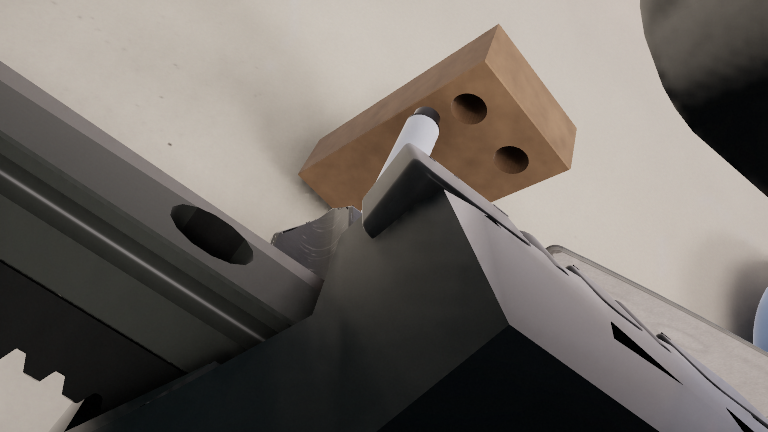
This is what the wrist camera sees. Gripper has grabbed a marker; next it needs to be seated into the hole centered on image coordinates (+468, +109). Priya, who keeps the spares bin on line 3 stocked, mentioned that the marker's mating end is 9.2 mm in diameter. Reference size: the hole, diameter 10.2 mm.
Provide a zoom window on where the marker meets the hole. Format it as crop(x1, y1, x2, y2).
crop(380, 50, 520, 190)
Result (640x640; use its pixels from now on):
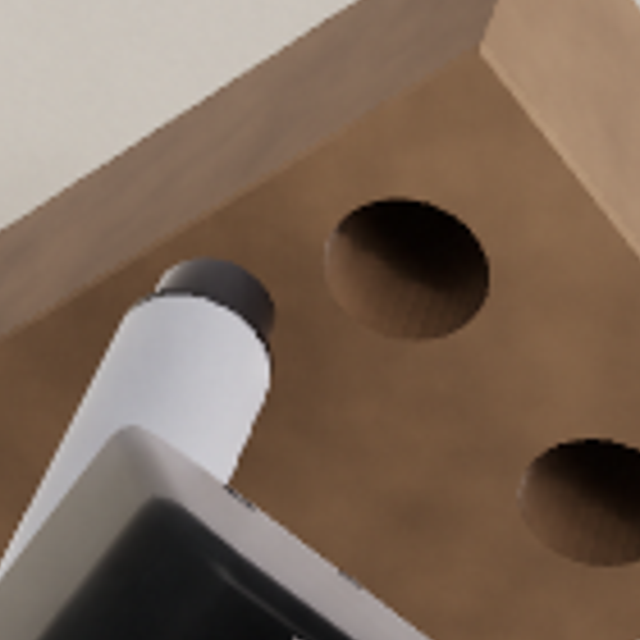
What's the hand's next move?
Move the marker 9.6 mm to the right. Then guide it straight in.
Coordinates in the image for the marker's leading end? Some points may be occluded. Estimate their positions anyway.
(218, 305)
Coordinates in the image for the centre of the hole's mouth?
(406, 271)
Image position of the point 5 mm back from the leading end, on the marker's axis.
(195, 354)
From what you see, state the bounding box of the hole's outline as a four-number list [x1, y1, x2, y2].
[323, 198, 489, 340]
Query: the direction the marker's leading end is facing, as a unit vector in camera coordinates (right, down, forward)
[0.31, -0.68, 0.67]
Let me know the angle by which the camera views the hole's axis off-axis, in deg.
36
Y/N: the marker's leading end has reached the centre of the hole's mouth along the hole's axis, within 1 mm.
No
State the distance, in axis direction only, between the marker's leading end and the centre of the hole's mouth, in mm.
9.7
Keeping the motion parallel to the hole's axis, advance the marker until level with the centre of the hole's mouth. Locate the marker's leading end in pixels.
(258, 215)
